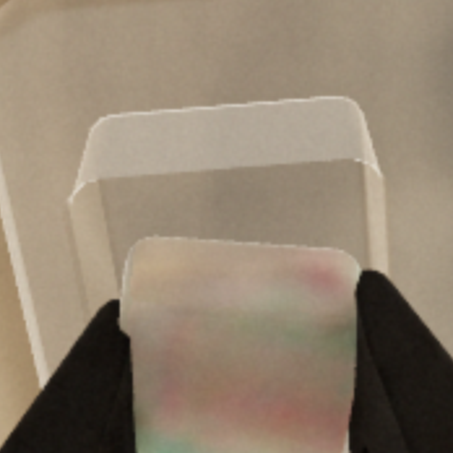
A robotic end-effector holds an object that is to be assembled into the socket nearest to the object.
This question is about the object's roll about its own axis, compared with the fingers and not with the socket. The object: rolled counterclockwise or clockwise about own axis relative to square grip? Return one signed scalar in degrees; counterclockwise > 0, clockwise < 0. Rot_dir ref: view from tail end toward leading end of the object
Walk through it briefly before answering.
Across its leading end, its midline runs from [125, 305] to [346, 320]
Square in the fingers, that would run from [125, 314] to [347, 311]
So it's rolled about 6° clockwise
Final answer: -6

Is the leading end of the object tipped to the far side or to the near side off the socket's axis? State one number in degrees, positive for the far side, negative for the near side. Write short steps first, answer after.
If it were straight, the object would be seen about 44° from end-on
It's seen about 42° from end-on
Its tail end leans 44 - 42 = 2° to the near side, so its leading end points to the far side
Final answer: 2

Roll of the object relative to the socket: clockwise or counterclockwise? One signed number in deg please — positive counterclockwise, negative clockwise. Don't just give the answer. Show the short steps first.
Across its leading end, its midline runs from [125, 305] to [346, 320]
Matched to the socket, that would run from [126, 321] to [347, 304]
So it's rolled about 10° clockwise
Final answer: -10

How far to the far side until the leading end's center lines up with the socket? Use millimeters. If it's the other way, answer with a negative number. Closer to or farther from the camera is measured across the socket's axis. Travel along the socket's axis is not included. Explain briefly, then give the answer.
Leading end at [236, 313], socket at [236, 286]
Gap along the axis ≈ 3.1 mm
Pushed straight in, it lands at [236, 289]
Its miss has a component of 2.6 px to the far side
Scale that way ≈ 8.02 px/mm
Offset = 2.6 / 8.02 = 0.3 mm
Final answer: -0.3

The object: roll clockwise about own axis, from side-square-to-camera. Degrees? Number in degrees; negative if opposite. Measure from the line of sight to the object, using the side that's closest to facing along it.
6

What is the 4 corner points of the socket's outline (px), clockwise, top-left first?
[61, 184], [385, 158], [394, 378], [103, 400]

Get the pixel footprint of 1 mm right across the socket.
10.5

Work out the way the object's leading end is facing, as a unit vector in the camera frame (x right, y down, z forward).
[-0.01, -0.42, 0.91]

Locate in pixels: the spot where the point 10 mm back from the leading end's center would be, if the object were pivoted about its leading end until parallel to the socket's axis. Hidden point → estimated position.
[237, 398]

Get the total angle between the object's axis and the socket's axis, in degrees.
2°

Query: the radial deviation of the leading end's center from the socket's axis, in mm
0.3 mm
